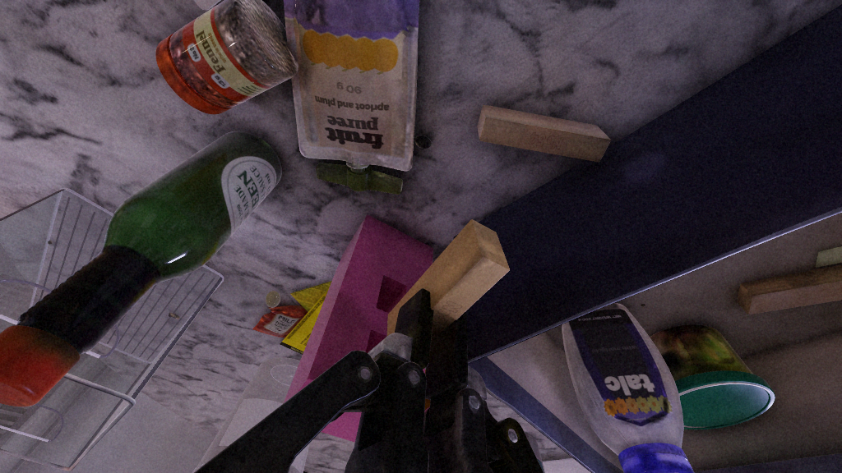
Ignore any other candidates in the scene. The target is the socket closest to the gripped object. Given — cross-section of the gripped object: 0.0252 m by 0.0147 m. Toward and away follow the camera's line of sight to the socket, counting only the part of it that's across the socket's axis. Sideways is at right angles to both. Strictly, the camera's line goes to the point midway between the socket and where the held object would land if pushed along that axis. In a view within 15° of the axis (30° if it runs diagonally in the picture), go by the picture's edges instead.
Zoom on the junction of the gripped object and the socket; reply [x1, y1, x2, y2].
[290, 140, 550, 400]
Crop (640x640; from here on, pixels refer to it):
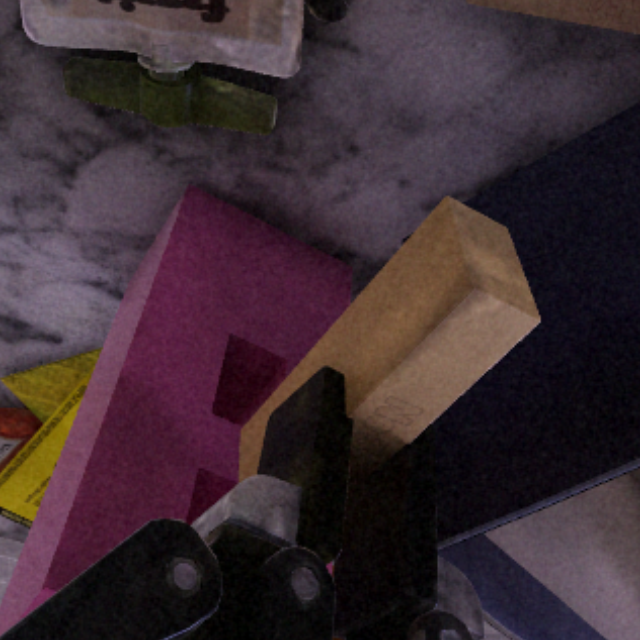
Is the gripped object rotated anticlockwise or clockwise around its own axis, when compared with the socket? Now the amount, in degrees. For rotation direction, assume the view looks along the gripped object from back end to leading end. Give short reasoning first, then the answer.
Across its leading end, its midline runs from [237, 476] to [296, 496]
Matched to the socket, that would run from [237, 473] to [296, 499]
So it's rolled about 6° anticlockwise
So: Anticlockwise, 6°
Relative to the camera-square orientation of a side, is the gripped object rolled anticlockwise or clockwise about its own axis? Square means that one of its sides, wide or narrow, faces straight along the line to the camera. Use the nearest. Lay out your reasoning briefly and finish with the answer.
Across its leading end, its midline runs from [237, 476] to [296, 496]
Square to the camera, that would run from [243, 462] to [291, 511]
So it's rolled about 35° anticlockwise
So: Anticlockwise
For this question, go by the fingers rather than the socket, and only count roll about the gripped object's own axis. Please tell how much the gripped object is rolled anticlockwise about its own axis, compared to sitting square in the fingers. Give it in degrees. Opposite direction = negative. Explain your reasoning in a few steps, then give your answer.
Across its leading end, its midline runs from [237, 476] to [296, 496]
Square in the fingers, that would run from [237, 473] to [296, 499]
So it's rolled about 6° anticlockwise
So: 6
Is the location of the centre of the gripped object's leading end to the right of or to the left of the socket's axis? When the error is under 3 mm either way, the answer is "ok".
ok
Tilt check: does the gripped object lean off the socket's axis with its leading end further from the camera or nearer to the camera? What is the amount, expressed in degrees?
Nearer, 4°
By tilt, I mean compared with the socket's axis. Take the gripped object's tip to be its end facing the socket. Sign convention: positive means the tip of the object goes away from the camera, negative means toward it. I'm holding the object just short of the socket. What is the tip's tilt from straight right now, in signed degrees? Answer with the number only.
-4
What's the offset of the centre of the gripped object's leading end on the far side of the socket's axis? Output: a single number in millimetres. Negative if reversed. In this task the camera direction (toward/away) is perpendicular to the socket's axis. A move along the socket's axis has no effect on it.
0.3
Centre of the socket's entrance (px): [223, 535]
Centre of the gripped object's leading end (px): [267, 486]
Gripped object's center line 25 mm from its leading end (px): [330, 421]
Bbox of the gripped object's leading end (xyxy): [235, 429, 297, 549]
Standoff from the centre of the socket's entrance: 21.9 mm
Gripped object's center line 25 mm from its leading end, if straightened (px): [326, 425]
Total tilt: 4°
